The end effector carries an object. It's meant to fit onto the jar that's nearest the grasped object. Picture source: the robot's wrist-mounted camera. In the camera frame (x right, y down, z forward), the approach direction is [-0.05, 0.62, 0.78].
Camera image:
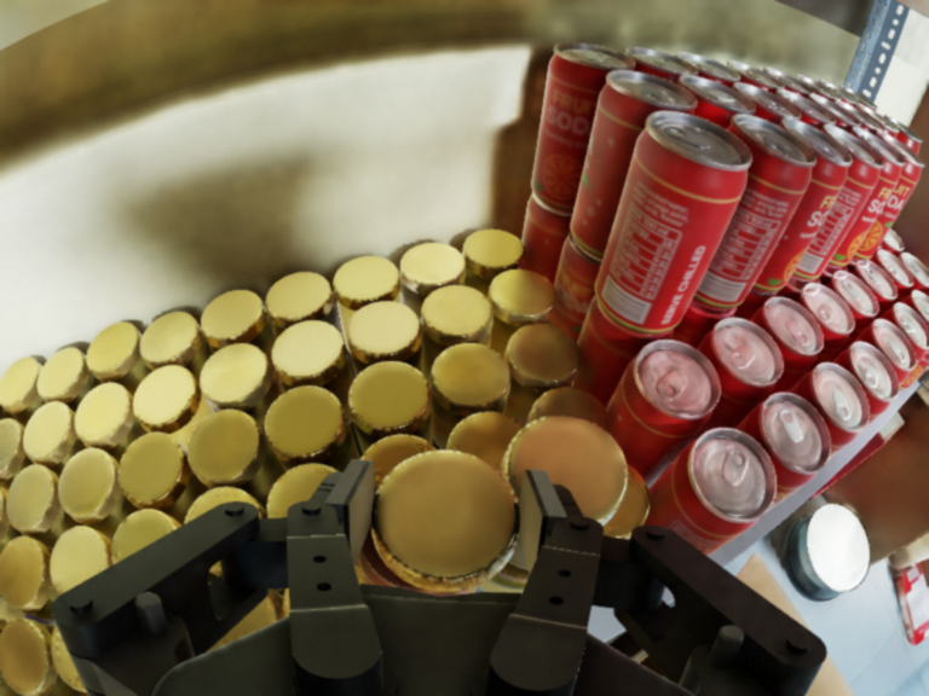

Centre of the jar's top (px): (417, 526)
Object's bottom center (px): (445, 523)
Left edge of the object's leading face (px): (371, 525)
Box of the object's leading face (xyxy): [372, 461, 518, 592]
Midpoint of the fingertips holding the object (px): (446, 497)
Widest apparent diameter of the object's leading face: 147 px
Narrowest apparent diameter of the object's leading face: 130 px
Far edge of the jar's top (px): (414, 471)
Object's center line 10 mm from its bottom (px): (446, 511)
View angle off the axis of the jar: 17 deg
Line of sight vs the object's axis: 24 deg
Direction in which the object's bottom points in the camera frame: [-0.06, 0.71, 0.70]
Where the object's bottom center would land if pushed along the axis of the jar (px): (445, 527)

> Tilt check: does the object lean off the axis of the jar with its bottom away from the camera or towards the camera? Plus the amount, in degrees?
Towards, 7 deg

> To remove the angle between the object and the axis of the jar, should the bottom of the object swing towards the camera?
No

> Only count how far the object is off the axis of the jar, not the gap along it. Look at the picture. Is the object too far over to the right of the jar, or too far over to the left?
right

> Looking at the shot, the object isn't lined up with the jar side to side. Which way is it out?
Right
